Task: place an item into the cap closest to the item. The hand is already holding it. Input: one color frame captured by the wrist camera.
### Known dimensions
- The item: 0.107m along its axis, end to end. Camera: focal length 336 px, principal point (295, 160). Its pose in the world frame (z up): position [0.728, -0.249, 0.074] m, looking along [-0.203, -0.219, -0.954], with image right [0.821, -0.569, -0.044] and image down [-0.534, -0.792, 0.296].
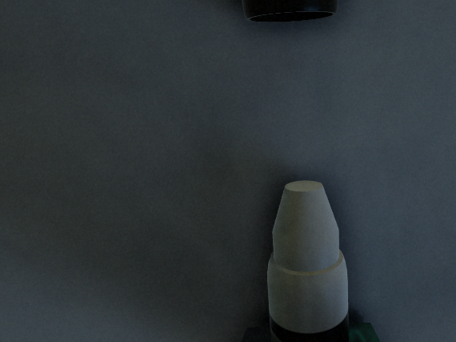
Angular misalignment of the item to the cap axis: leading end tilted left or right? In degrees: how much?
right, 1°

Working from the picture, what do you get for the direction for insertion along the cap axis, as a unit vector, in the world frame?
[0.52, 0.85, 0.01]

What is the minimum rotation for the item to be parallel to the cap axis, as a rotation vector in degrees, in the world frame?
[4, -3, 1]

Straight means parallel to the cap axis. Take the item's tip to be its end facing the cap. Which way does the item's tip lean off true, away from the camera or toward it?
Away

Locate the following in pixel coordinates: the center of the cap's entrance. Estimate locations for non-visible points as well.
(291, 17)

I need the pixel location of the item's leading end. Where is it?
(303, 185)

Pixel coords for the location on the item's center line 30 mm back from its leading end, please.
(308, 310)

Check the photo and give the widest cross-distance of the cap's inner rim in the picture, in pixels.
84 px

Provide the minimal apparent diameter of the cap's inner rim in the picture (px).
9 px

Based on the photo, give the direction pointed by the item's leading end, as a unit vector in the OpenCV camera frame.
[-0.04, -0.98, -0.21]

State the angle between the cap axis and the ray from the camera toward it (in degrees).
84°

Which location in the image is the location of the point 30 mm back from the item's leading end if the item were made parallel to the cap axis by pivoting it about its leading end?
(310, 302)

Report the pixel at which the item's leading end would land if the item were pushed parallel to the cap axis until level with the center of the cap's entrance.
(294, 18)
